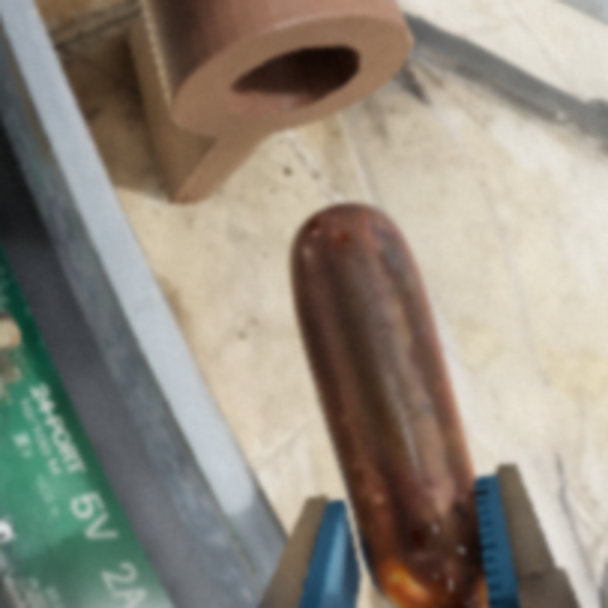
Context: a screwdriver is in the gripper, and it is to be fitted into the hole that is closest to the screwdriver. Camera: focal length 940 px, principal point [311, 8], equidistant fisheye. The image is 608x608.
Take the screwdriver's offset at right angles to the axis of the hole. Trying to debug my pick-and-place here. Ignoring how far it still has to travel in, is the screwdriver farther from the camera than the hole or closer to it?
Farther
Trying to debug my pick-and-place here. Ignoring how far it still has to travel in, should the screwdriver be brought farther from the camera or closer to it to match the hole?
Closer
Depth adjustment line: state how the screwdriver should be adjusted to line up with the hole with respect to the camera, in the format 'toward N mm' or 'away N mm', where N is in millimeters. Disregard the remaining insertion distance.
toward 5.2 mm
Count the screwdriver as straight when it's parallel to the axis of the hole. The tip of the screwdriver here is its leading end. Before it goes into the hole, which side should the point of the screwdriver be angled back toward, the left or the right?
It should be angled back toward the left.
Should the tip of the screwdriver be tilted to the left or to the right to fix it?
The tip should be tilted to the left.
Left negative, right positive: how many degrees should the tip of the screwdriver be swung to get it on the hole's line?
-3°
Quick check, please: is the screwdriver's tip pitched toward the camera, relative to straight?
No
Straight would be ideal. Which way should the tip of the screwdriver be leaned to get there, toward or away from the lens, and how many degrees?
Toward the lens, 12°
